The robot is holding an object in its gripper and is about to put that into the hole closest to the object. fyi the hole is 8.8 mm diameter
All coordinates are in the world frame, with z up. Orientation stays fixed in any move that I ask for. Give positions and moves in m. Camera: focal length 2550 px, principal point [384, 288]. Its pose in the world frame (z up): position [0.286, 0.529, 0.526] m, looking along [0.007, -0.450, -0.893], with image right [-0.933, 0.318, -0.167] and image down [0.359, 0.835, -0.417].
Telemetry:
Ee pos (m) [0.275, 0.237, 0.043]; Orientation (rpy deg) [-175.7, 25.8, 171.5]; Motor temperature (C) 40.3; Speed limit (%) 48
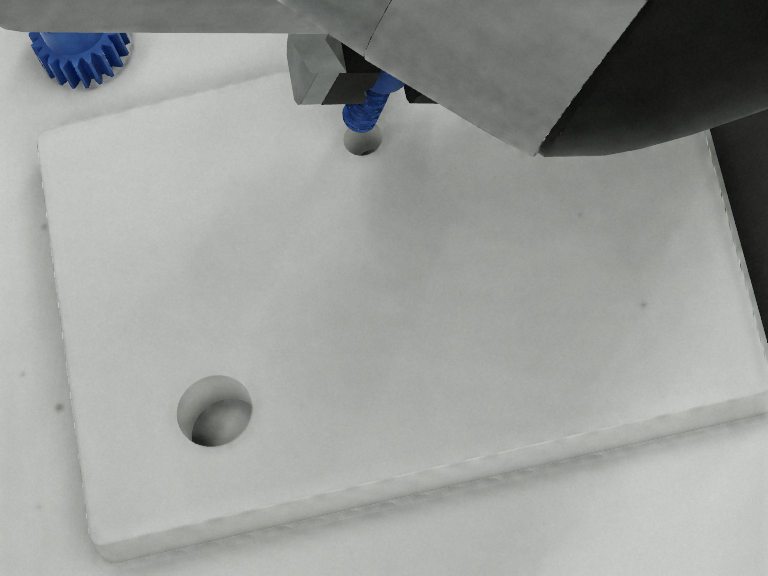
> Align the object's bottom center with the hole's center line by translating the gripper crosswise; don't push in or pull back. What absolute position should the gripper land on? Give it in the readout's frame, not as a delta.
[0.276, 0.238, 0.043]

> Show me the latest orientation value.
[-175.7, 25.8, 171.5]
